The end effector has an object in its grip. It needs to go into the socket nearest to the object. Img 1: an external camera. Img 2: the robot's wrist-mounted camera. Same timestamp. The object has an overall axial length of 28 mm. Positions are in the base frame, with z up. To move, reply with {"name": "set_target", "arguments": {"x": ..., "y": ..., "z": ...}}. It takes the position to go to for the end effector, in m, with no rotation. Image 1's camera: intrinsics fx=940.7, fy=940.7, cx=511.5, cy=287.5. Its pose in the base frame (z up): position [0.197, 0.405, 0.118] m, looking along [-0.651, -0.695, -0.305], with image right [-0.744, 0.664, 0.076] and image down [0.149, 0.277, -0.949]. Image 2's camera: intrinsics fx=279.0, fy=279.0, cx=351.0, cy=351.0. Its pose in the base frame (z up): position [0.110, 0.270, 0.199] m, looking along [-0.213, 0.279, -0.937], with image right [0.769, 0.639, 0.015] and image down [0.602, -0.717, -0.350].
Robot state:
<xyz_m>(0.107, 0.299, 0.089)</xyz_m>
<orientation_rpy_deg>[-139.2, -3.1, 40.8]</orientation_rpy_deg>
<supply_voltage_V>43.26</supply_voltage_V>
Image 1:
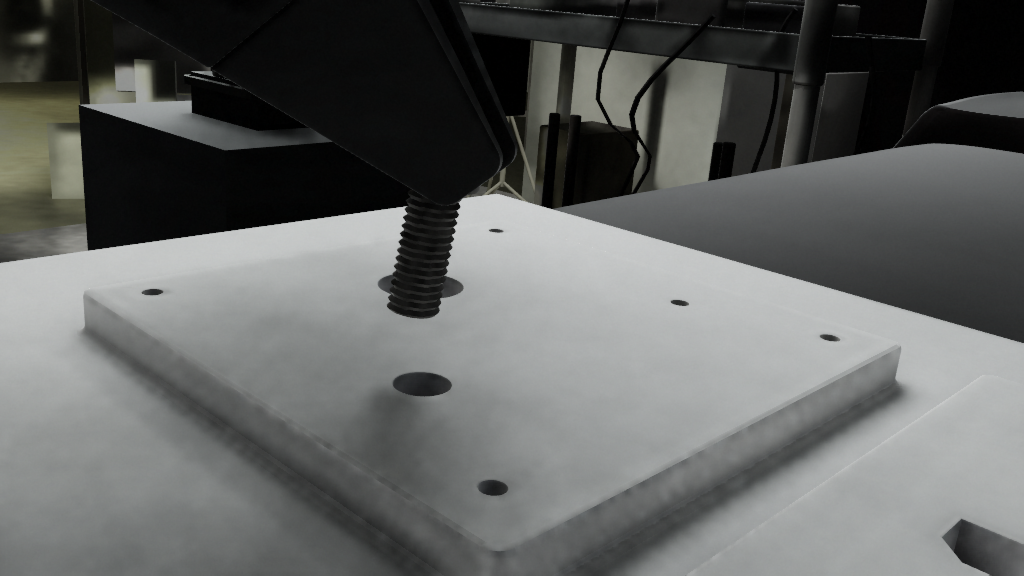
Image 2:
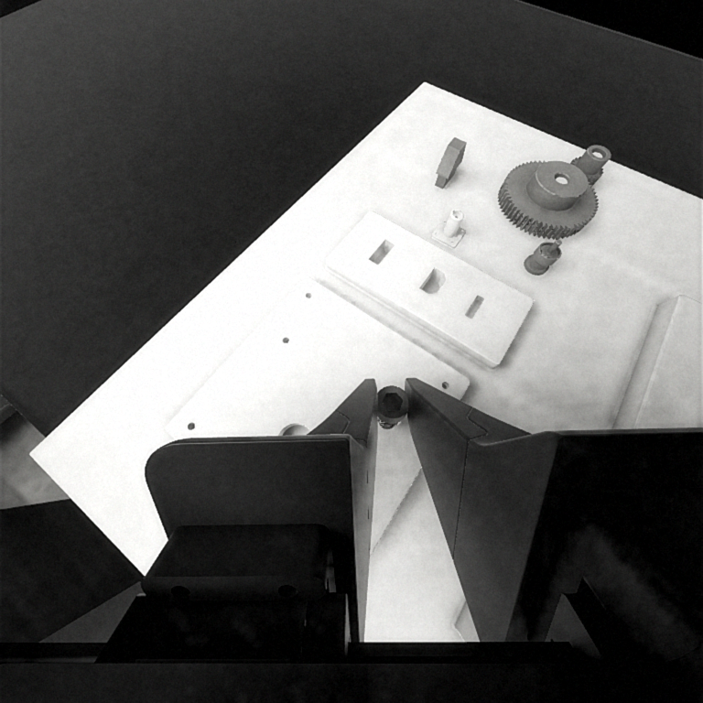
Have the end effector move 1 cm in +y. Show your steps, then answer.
Now at (0.107, 0.299, 0.089)
Move by (0.000, 0.010, 0.000)
x: 0.107 + 0.000 = 0.107
y: 0.299 + 0.010 = 0.309
z: 0.089 + 0.000 = 0.089
Answer: {"name": "set_target", "arguments": {"x": 0.107, "y": 0.309, "z": 0.089}}
